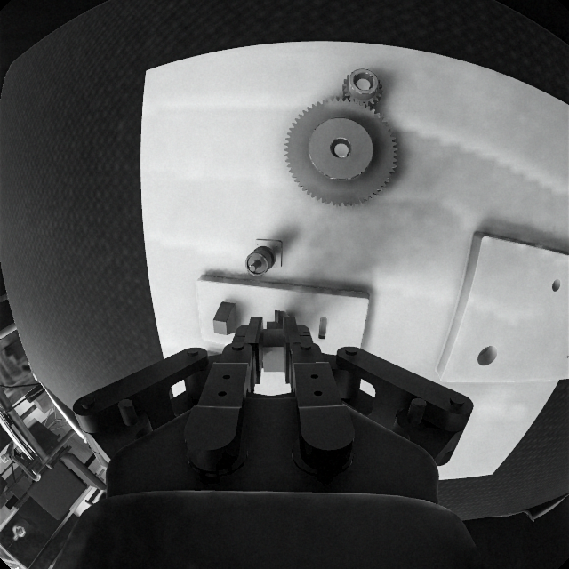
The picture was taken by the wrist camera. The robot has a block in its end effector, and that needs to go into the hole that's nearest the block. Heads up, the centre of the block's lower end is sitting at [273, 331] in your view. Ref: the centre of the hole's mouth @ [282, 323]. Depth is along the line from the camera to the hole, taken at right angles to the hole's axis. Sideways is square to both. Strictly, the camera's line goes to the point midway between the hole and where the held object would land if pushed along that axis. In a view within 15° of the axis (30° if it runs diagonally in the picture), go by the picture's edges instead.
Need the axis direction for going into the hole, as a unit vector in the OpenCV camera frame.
[0.21, -0.35, 0.92]
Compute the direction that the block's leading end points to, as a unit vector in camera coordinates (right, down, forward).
[-0.03, -0.50, 0.86]
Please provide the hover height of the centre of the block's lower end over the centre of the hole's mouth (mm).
6.2 mm
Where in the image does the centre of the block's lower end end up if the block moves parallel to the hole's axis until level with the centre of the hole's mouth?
[275, 326]
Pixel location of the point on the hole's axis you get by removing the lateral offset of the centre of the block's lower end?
[279, 328]
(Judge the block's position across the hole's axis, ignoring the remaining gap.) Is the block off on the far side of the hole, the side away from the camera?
Yes
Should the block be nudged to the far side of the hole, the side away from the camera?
No
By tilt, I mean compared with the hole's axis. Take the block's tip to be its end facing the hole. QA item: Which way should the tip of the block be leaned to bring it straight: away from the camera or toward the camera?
The tip should be leaned 4° away from the camera.
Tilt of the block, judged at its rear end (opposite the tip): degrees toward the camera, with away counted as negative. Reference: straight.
-4°
